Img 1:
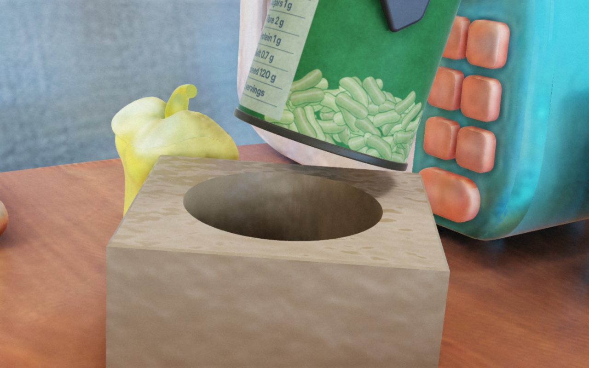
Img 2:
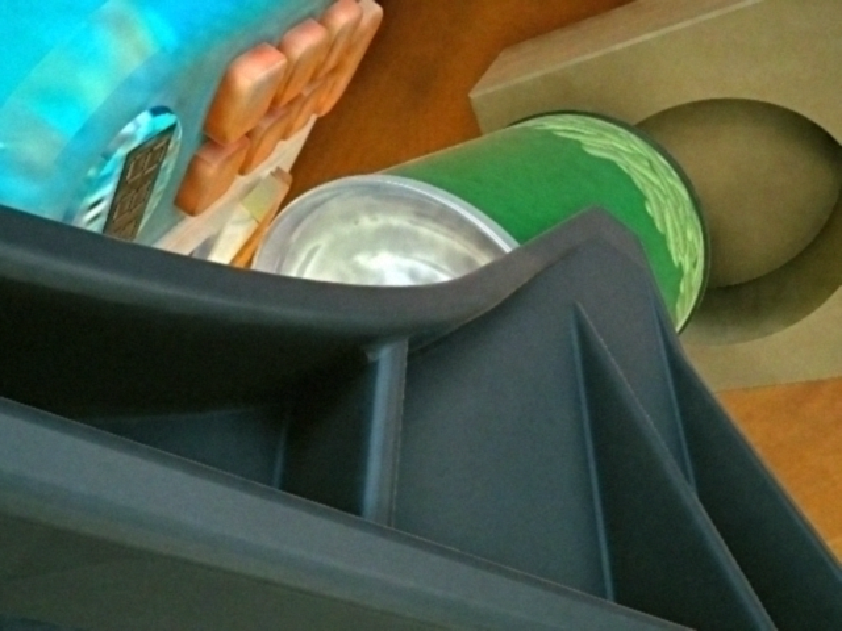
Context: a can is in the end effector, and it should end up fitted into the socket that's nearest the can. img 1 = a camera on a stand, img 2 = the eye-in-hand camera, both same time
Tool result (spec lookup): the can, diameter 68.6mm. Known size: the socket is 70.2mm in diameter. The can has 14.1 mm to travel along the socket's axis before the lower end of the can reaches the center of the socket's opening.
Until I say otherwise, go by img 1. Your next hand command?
Swing the can's back end 14.0° to the left and 11.8° toward the viewer, pivoting on its leading end. Move the can 11.6 mm to the left and 31.8 mm toward the viewer. Then guide it straight in.
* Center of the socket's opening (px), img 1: (283, 203)
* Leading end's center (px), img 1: (319, 142)
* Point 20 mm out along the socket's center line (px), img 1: (286, 148)
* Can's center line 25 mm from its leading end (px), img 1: (340, 79)
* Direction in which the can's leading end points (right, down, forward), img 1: [-0.31, 0.94, 0.12]
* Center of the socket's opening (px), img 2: (709, 234)
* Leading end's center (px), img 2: (569, 248)
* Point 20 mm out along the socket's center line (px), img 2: (711, 272)
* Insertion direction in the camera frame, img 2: [0.28, -0.54, 0.79]
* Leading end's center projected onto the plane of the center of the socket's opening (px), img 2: (575, 223)
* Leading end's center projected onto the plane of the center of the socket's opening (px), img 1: (316, 177)
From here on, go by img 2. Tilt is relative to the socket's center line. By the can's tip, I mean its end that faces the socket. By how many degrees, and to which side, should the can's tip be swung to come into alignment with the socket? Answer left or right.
15.4 degrees, left
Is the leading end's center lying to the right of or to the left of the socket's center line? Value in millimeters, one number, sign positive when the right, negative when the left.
-33.8
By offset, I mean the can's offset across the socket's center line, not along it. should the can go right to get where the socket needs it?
yes
